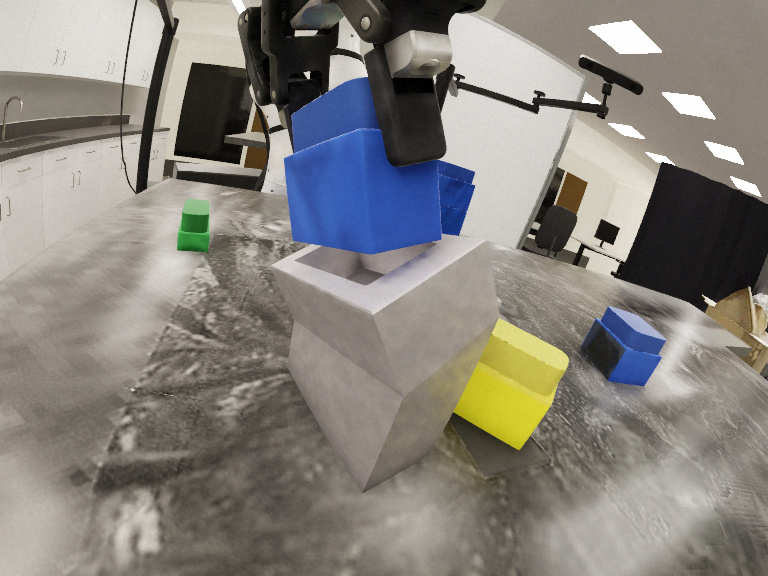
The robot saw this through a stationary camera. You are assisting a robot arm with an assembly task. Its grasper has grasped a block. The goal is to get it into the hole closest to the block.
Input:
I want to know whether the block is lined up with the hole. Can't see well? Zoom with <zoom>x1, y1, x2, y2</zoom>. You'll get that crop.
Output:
<zoom>280, 40, 560, 320</zoom>
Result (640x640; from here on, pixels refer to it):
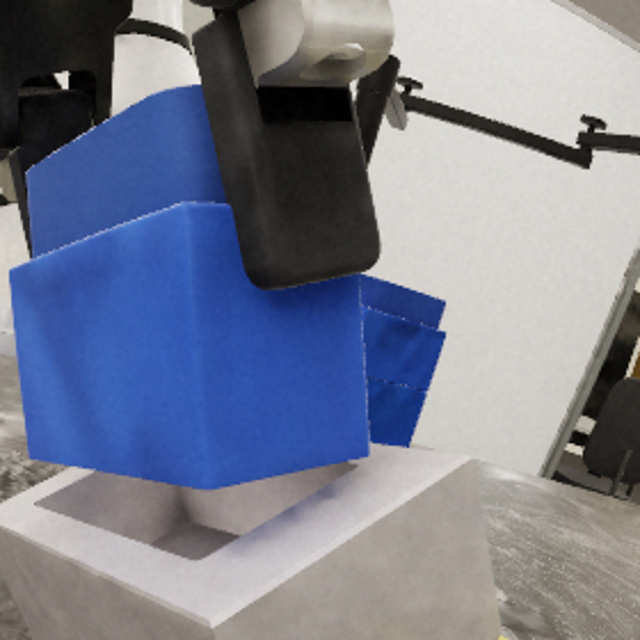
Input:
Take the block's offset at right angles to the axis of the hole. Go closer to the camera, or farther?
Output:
Farther.
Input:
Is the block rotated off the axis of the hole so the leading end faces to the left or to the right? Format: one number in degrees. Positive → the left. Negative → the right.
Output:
14
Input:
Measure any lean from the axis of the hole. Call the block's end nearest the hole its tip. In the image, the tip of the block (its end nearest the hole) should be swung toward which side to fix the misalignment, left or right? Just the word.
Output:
right
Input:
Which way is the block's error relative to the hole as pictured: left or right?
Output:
Right
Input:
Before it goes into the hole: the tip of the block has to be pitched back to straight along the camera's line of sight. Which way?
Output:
Away from the lens
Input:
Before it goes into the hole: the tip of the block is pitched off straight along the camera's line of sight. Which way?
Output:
Toward the lens
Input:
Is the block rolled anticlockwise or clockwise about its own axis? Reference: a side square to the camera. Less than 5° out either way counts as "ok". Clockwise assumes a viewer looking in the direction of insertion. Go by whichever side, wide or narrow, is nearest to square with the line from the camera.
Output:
anticlockwise
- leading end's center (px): (178, 456)
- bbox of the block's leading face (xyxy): [27, 434, 374, 491]
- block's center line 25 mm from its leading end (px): (165, 311)
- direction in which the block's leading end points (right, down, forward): [0.08, 0.96, 0.28]
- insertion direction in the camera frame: [0.29, 0.86, 0.42]
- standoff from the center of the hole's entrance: 6.7 mm
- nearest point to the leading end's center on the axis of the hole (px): (162, 452)
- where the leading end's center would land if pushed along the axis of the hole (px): (190, 490)
